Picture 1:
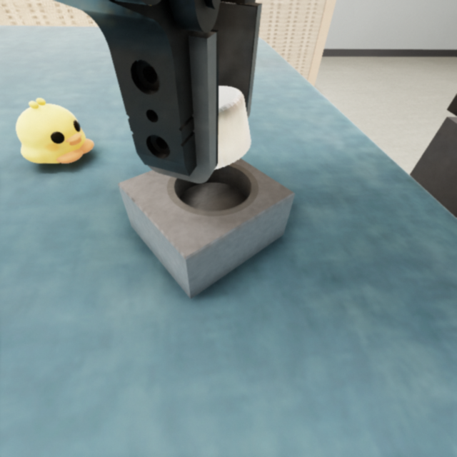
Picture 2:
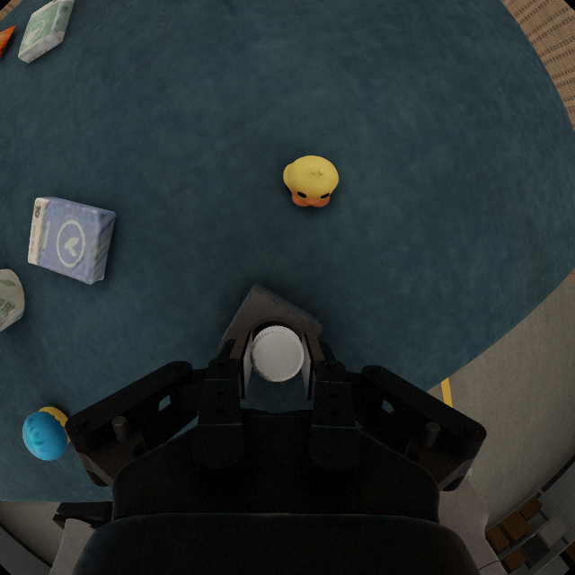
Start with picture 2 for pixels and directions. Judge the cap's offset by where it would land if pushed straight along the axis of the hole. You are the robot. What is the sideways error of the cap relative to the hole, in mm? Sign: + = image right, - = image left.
+1.5 mm
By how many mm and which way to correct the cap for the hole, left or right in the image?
1.5 mm left
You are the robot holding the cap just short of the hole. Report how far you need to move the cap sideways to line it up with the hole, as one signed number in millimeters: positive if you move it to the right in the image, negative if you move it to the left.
-1.5 mm
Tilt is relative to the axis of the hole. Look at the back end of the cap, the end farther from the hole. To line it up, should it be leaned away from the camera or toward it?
Away
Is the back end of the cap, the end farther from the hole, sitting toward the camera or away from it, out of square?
Toward the camera
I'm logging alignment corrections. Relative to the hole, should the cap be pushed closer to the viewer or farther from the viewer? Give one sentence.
It should be pushed farther from the viewer.
